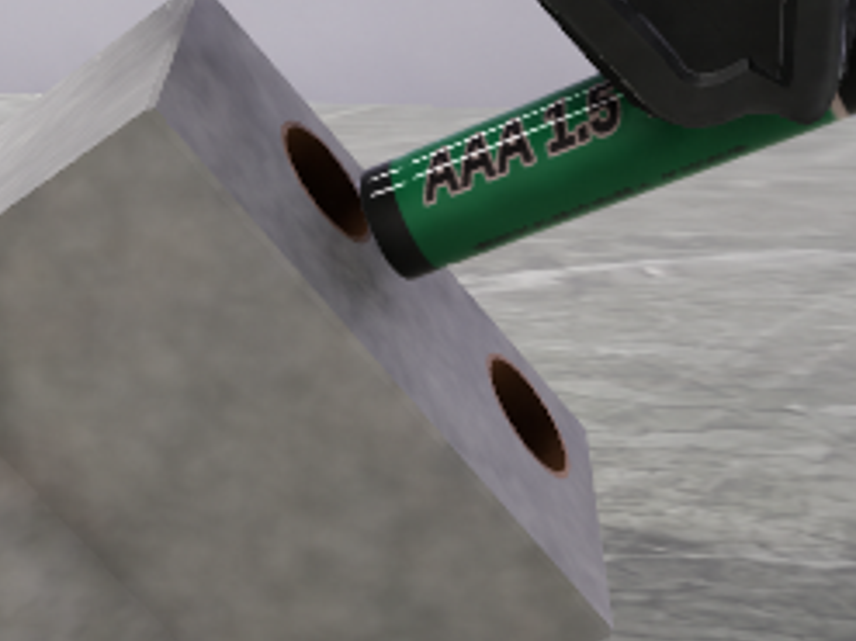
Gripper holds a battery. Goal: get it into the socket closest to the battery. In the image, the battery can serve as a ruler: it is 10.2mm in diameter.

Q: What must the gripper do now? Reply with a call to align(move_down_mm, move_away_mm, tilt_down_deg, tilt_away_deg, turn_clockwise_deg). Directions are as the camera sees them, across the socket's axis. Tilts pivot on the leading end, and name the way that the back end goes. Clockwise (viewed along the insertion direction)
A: align(-5.9, 4.2, -10, -2, 0)
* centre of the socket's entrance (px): (327, 181)
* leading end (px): (381, 227)
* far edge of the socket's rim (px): (345, 171)
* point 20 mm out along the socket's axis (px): (520, 57)
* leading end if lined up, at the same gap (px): (356, 162)
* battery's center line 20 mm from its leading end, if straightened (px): (588, 100)
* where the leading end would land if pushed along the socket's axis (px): (351, 246)
